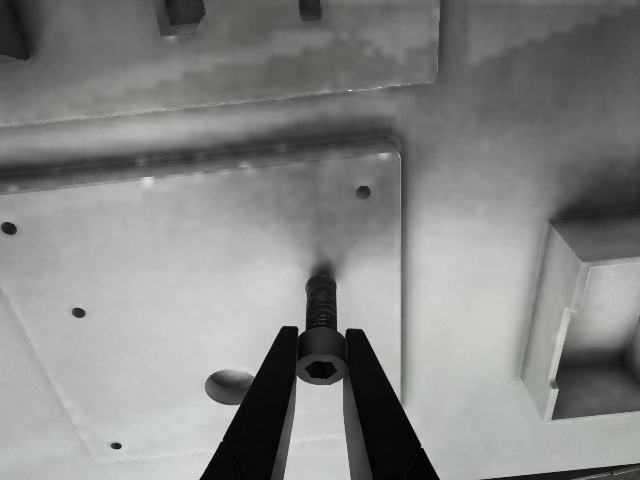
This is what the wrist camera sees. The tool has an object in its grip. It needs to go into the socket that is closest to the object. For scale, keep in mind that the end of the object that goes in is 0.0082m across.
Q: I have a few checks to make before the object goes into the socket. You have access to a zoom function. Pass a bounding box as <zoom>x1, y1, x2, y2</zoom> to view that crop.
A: <zoom>230, 250, 380, 400</zoom>
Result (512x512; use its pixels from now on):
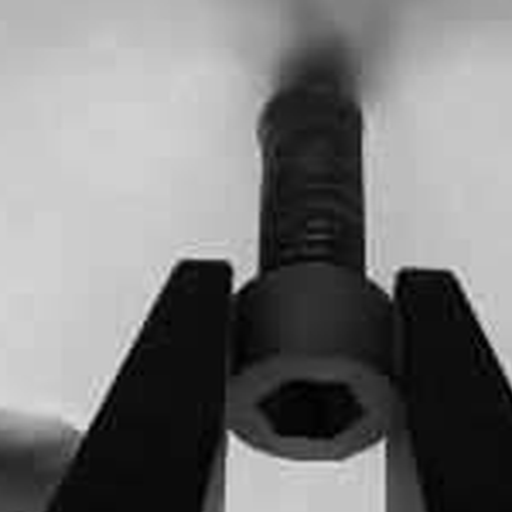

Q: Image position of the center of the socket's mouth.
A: (311, 128)

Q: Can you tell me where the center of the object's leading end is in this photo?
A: (312, 122)

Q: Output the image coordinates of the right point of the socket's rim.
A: (364, 122)

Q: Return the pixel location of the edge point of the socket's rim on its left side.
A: (257, 133)

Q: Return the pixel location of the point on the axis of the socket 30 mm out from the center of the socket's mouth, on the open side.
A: (336, 398)

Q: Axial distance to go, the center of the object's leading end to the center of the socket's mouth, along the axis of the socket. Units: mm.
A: 2 mm

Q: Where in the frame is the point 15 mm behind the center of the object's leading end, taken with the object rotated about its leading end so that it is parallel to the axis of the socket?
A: (324, 247)

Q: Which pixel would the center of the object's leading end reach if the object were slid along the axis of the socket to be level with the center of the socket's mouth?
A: (311, 109)

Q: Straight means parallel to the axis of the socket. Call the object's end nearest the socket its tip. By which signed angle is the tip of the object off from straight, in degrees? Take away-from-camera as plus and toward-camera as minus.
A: -6°

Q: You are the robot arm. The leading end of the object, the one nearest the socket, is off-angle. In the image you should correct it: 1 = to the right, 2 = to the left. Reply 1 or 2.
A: 2

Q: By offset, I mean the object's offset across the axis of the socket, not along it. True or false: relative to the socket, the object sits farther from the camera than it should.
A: False

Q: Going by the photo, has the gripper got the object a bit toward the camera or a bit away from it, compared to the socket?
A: A bit toward the camera, 2 mm.
